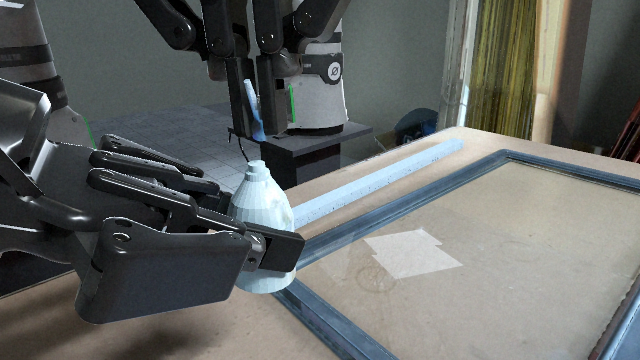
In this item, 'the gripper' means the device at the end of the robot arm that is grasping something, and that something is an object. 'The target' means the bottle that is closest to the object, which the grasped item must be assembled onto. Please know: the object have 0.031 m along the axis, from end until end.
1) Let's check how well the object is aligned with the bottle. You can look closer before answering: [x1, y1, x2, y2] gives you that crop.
[190, 50, 330, 190]
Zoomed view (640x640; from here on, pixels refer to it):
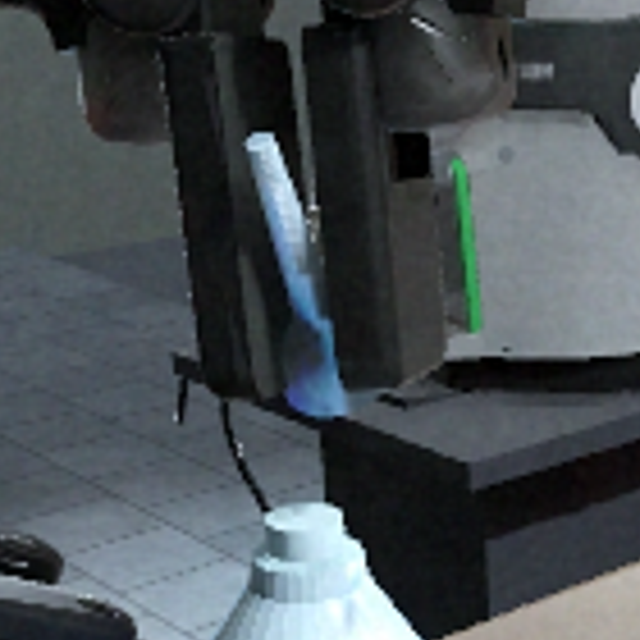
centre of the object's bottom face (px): [339, 379]
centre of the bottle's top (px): [303, 517]
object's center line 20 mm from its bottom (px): [292, 235]
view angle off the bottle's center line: 69 degrees
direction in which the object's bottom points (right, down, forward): [0.14, 0.67, 0.73]
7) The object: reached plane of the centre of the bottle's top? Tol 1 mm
no
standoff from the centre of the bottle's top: 15 mm
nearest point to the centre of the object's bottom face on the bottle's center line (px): [293, 392]
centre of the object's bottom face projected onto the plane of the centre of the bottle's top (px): [348, 501]
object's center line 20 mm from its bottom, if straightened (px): [326, 204]
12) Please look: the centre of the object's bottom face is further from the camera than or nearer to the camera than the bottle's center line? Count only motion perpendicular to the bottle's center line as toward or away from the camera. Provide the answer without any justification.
further
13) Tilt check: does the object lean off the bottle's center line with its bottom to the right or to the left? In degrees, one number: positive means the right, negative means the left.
11
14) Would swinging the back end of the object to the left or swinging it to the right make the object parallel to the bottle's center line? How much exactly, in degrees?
right, 11 degrees
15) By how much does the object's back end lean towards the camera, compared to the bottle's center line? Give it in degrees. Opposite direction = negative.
22
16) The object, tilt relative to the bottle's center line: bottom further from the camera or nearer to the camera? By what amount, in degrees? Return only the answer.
further, 22 degrees
